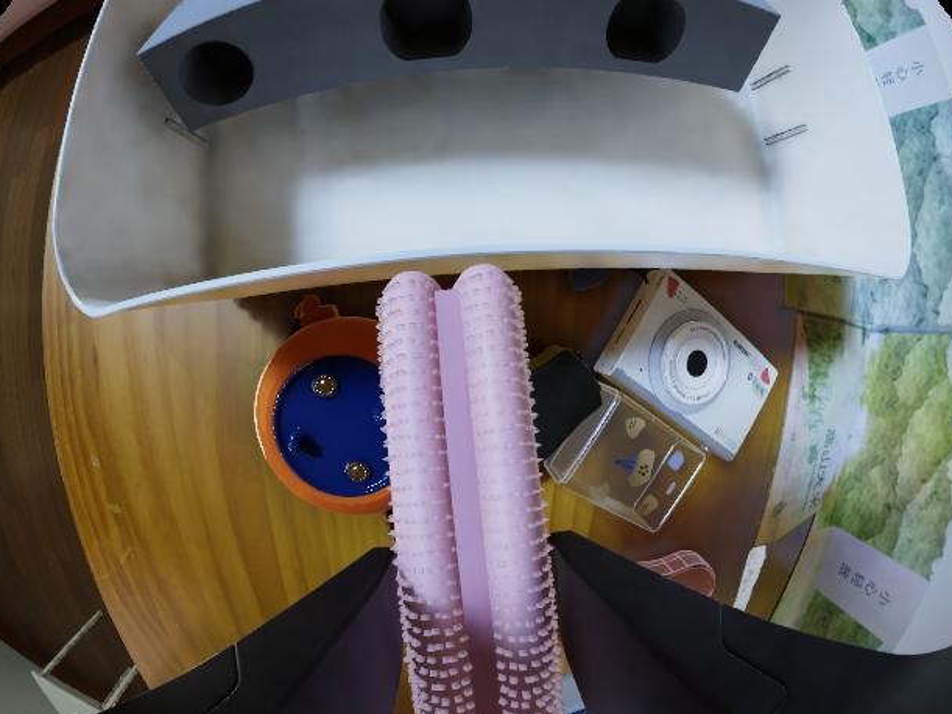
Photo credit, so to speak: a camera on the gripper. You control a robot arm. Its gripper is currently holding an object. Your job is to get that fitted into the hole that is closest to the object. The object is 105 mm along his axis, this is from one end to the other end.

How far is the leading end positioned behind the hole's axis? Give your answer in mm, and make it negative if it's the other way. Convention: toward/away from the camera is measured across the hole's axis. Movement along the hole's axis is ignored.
3.6

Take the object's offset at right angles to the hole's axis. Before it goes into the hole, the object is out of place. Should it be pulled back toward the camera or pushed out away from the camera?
Pulled back

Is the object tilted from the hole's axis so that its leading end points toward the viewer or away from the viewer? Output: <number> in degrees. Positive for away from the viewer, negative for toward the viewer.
-0.7

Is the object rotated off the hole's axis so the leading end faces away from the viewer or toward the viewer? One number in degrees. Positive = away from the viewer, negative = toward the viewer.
-0.7

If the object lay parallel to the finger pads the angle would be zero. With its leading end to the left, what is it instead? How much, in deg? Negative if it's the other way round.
0.3
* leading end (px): x=447, y=283
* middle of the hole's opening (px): x=426, y=23
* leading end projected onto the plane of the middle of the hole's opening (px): x=428, y=32
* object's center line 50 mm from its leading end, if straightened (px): x=475, y=565
